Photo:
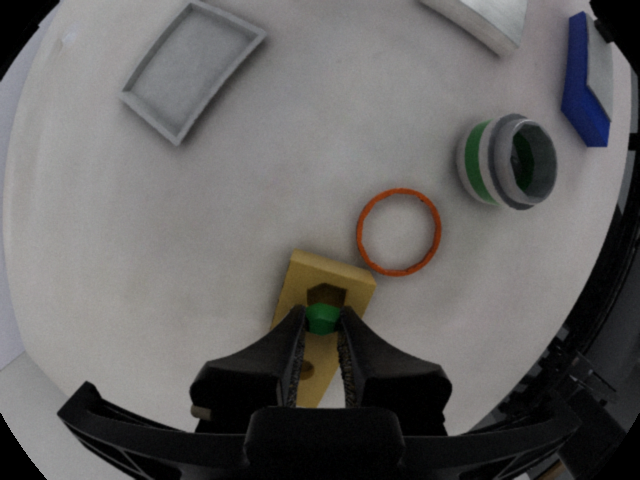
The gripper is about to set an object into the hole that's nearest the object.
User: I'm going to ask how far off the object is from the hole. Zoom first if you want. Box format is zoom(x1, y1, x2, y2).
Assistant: zoom(250, 250, 360, 360)
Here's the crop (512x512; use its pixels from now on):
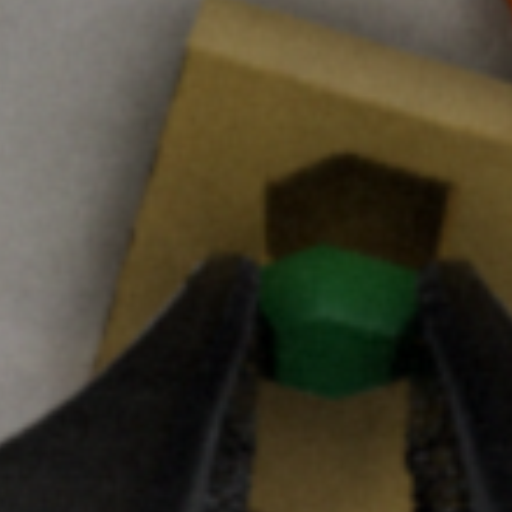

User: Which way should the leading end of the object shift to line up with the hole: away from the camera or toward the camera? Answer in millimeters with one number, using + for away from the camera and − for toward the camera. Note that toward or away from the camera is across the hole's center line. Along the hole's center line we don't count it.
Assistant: -5.6

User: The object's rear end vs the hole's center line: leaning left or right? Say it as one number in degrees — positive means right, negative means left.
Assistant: -1

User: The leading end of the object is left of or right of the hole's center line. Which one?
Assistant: Left

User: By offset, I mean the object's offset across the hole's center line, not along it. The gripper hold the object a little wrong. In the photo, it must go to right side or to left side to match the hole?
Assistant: Right side

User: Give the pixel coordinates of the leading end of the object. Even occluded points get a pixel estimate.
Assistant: (333, 297)

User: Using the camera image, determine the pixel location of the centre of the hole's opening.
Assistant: (354, 238)

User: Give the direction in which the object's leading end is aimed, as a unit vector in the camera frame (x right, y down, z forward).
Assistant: [0.01, -0.22, 0.97]

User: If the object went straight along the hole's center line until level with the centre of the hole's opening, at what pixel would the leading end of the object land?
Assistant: (333, 281)

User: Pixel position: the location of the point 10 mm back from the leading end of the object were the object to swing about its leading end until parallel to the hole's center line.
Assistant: (333, 346)

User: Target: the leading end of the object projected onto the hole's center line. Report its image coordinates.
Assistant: (354, 253)
